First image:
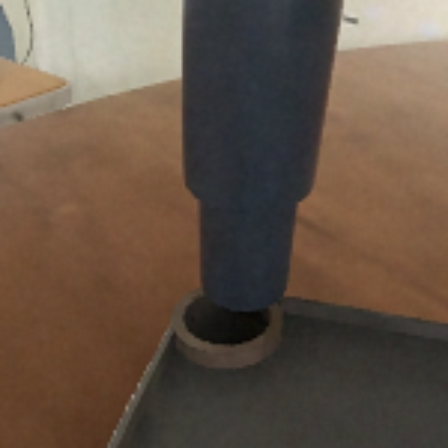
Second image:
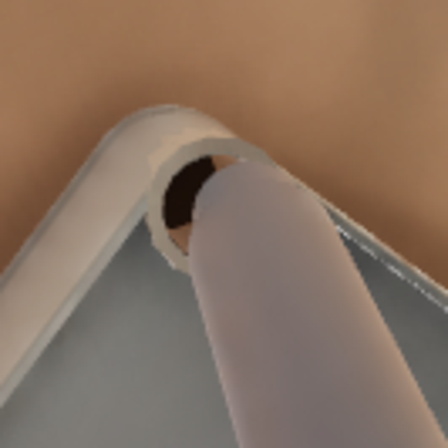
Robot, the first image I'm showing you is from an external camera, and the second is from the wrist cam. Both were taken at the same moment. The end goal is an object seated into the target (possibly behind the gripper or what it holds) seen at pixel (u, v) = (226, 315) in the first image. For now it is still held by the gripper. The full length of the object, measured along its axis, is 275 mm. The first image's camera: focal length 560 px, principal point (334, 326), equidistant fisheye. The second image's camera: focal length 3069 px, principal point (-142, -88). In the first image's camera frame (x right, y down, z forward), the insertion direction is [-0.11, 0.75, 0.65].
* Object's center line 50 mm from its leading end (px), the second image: (293, 327)
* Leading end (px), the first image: (244, 278)
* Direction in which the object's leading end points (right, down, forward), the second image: [0.04, -0.11, 0.99]
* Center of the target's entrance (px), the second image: (219, 209)
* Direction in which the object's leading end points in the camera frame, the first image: [-0.14, 0.65, 0.75]
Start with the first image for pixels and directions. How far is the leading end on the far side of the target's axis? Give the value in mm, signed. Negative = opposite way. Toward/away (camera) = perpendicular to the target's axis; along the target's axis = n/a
0.6
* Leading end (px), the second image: (249, 216)
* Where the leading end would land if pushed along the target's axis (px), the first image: (243, 313)
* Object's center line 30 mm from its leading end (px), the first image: (255, 83)
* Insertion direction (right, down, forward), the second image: [0.00, 0.03, 1.00]
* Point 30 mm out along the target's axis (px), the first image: (228, 122)
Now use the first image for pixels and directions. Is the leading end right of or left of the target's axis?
Right
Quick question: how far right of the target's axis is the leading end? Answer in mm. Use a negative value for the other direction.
2.5
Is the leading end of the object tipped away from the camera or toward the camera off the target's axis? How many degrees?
Away, 8°
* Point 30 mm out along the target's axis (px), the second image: (253, 228)
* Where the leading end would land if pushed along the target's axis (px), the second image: (242, 212)
